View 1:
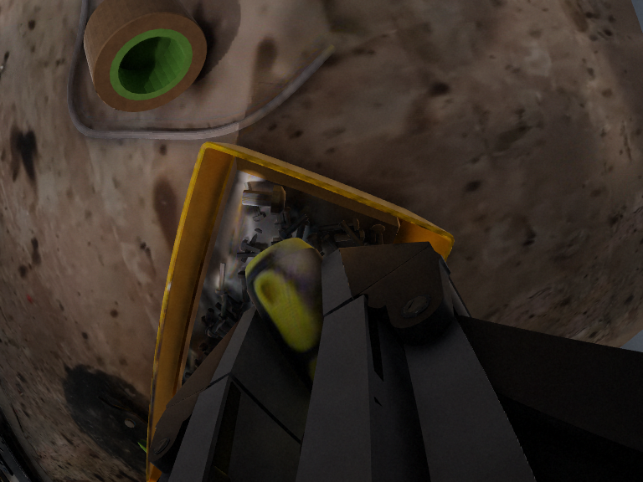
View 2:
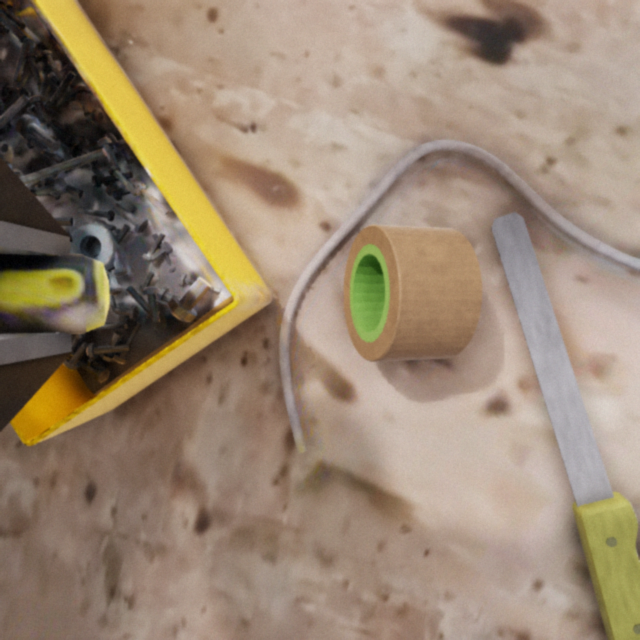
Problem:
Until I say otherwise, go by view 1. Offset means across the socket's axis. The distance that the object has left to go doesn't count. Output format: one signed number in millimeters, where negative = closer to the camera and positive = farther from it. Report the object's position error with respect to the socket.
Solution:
13.3

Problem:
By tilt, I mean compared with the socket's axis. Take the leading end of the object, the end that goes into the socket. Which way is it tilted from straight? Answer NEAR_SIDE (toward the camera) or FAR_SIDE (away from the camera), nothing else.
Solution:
FAR_SIDE

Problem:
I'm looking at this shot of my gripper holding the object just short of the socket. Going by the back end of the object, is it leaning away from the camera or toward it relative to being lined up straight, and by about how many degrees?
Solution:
Toward the camera, 5°

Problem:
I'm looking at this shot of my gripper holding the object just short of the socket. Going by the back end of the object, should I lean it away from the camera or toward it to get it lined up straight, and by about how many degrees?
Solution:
Away from the camera, 5°

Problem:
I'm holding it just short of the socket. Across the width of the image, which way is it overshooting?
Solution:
To the right.

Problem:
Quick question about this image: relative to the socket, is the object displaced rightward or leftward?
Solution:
It's displaced rightward.

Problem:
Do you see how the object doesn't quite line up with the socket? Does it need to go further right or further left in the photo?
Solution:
It needs to go further left.
